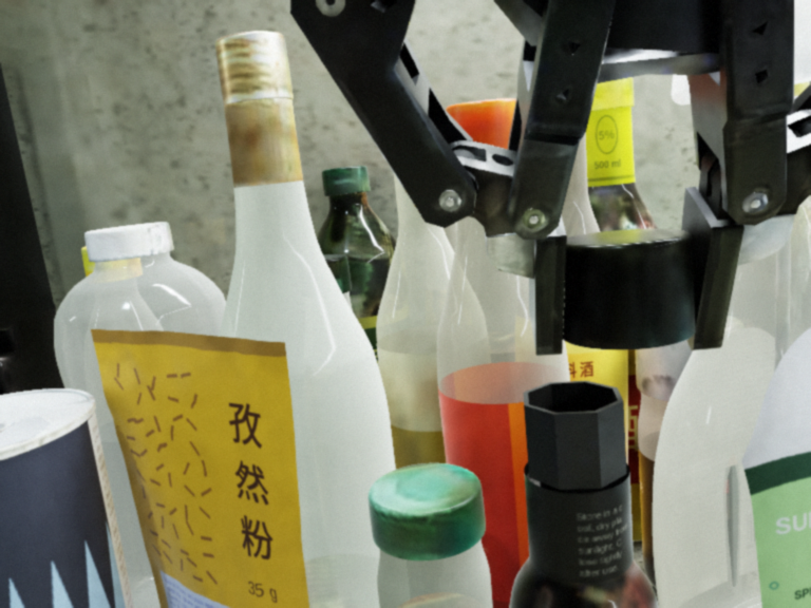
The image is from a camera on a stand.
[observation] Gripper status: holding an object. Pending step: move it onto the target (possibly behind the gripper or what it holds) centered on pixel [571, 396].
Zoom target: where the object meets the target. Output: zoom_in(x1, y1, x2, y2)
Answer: zoom_in(421, 130, 811, 520)
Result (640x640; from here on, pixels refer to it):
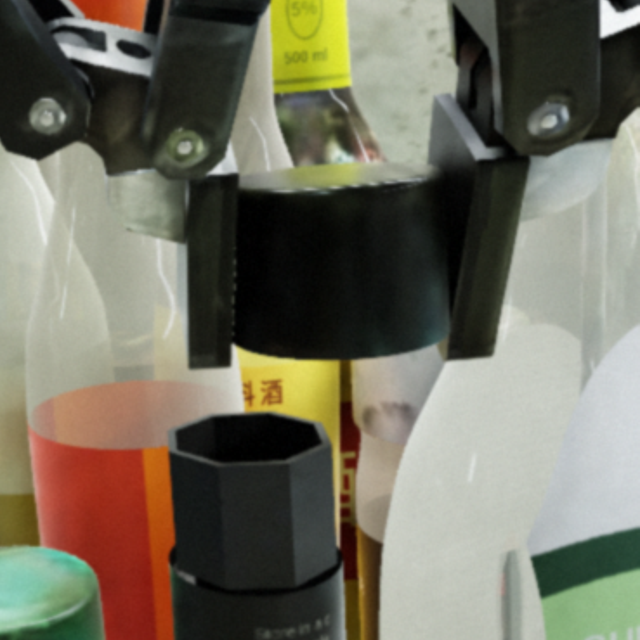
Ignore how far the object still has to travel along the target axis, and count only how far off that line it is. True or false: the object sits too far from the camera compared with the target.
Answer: False
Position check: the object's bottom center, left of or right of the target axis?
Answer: Right
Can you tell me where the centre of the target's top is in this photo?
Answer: [246, 436]
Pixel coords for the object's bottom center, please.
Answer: [335, 332]
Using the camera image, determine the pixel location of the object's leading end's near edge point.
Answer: [342, 361]
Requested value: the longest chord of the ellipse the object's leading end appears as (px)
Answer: 222
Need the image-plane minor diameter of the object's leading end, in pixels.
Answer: 53
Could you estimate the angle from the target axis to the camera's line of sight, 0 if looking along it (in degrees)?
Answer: 70
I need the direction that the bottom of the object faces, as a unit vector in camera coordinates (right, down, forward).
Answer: [0.11, 0.98, 0.18]
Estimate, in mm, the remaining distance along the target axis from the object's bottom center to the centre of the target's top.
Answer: 20.1 mm
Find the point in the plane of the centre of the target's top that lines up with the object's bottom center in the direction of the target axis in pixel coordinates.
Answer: [340, 450]
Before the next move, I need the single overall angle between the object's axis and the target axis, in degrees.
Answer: 0
